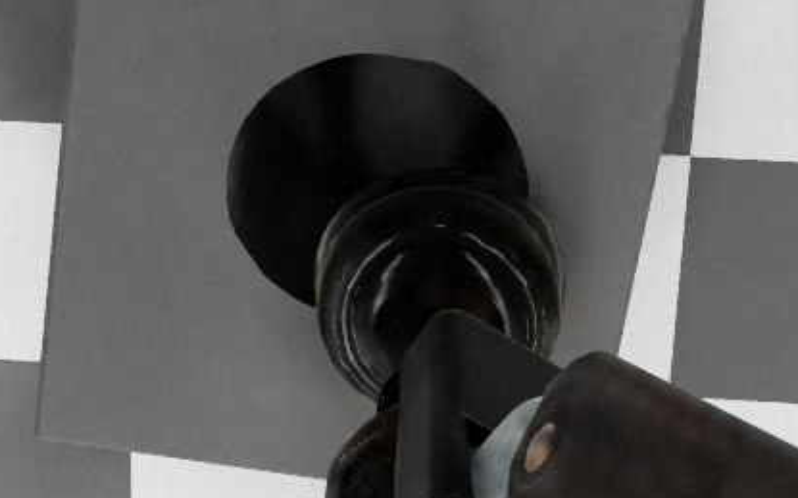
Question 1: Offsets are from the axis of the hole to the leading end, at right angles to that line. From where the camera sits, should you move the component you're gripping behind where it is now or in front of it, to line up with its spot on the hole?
In front
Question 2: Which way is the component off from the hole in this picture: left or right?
right
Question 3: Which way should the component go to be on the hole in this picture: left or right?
left
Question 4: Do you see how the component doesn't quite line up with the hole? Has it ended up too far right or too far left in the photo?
It's ended up too far right.
